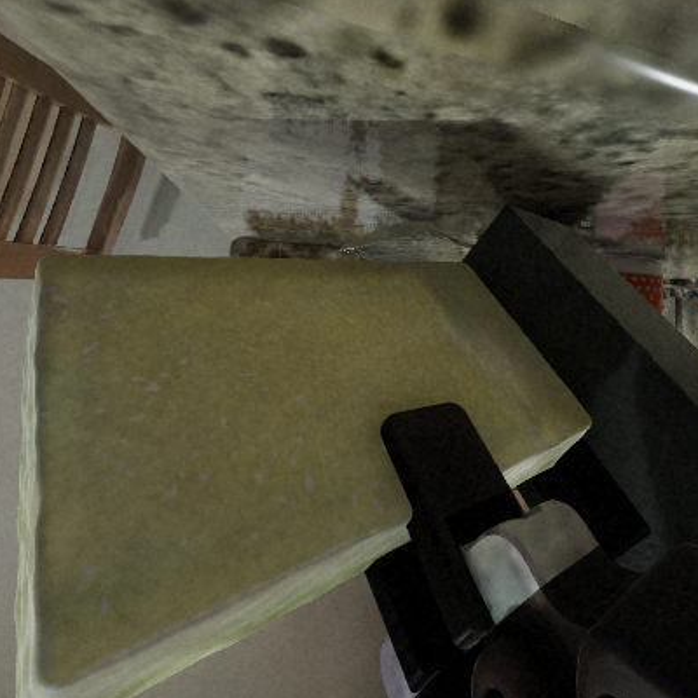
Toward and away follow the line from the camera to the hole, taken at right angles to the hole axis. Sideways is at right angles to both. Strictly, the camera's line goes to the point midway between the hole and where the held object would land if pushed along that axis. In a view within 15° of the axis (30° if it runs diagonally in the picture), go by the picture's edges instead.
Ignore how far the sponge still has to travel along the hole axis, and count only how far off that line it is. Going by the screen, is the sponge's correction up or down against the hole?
The correction is down on the screen.

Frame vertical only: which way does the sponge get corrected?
Toward the bottom

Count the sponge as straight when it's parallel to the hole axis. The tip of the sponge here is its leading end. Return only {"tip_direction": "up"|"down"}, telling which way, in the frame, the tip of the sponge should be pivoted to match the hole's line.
{"tip_direction": "down"}

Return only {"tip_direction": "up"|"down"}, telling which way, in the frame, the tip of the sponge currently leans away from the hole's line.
{"tip_direction": "up"}

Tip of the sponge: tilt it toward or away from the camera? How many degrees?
Away, 5°

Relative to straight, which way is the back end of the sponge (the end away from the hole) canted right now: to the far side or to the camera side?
Far side

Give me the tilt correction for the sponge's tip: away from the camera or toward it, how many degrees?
Away from the camera, 5°
